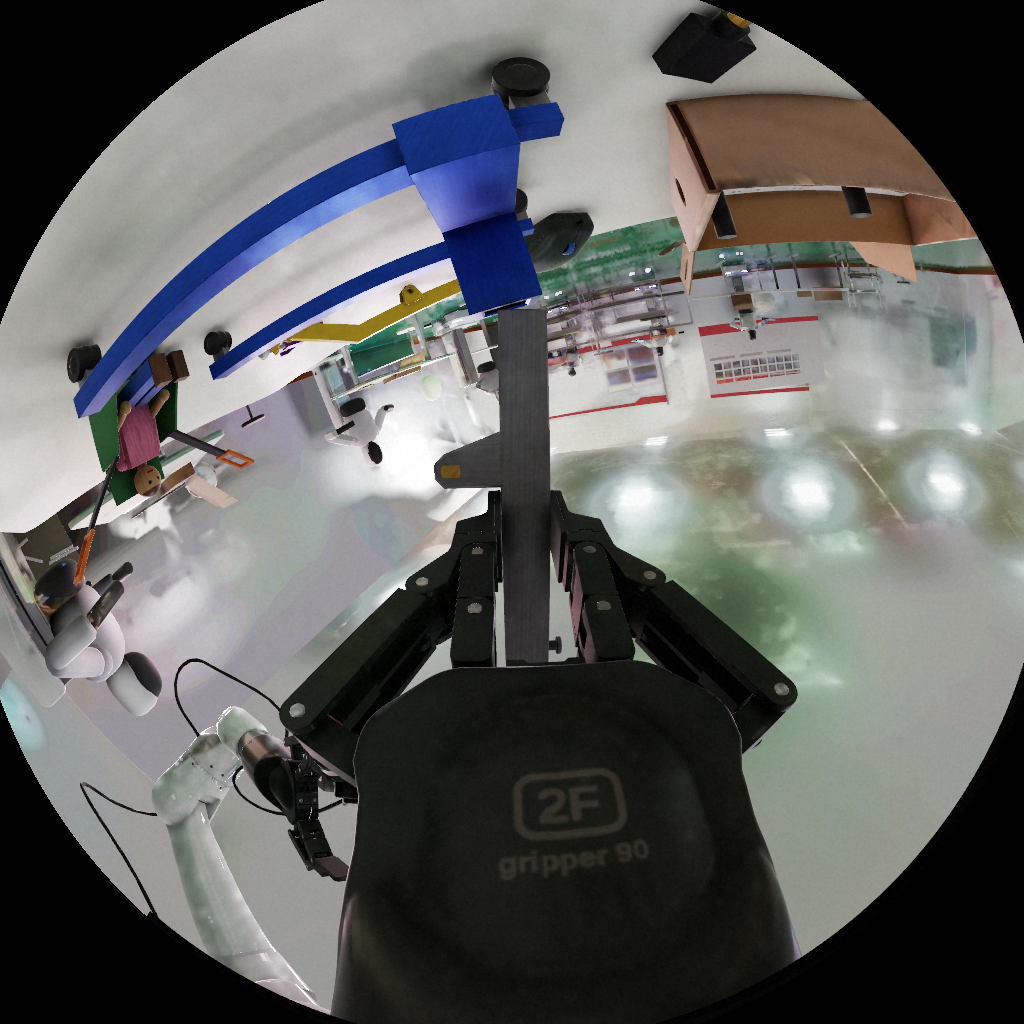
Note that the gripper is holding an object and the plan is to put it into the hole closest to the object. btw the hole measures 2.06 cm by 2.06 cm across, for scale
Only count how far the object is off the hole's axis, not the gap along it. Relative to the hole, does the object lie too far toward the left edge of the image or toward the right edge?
It lies too far toward the right edge.
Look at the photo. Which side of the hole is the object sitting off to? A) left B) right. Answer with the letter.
B
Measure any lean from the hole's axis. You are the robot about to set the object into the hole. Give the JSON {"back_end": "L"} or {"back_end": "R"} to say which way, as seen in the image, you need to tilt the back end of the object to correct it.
{"back_end": "R"}
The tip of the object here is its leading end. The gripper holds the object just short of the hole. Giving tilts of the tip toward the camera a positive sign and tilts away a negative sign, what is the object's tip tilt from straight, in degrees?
-15°
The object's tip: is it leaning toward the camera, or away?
away
